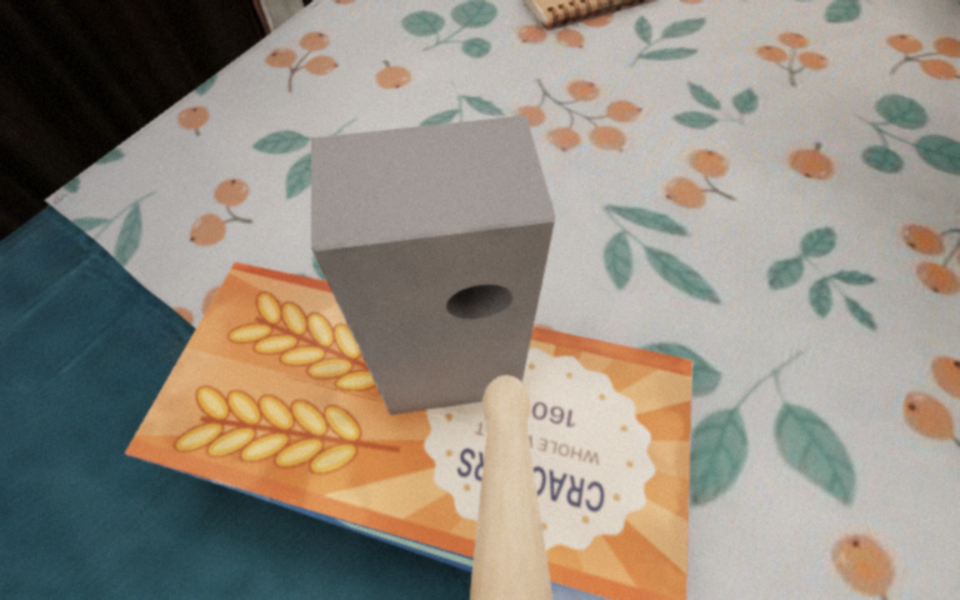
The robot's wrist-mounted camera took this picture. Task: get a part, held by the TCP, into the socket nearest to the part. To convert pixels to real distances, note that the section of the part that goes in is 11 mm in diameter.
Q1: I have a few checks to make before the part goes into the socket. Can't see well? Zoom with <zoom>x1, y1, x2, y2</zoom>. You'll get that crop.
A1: <zoom>320, 170, 700, 550</zoom>
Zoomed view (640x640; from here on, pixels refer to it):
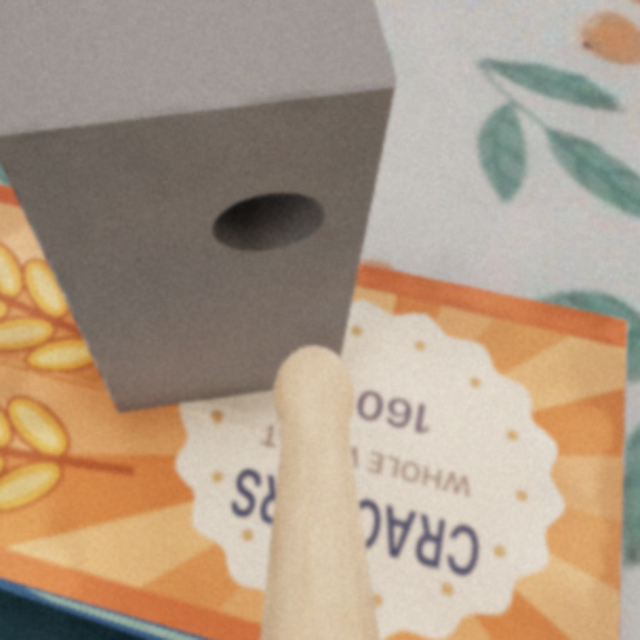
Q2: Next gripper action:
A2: Tilt the part's back end 8° to the right and 17° further from the camera, pivoting on its leading end. Move the part 2.9 mm to the left and 5.8 mm nearer to the camera. Then slide it straight in.
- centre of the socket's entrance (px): x=269, y=223
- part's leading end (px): x=313, y=352
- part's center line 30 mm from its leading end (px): x=318, y=559
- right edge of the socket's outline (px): x=324, y=213
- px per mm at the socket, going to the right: 6.9
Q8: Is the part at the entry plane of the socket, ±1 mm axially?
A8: no
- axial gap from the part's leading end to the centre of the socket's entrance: 18.5 mm
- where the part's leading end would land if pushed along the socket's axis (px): x=291, y=238
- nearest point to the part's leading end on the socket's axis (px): x=290, y=341
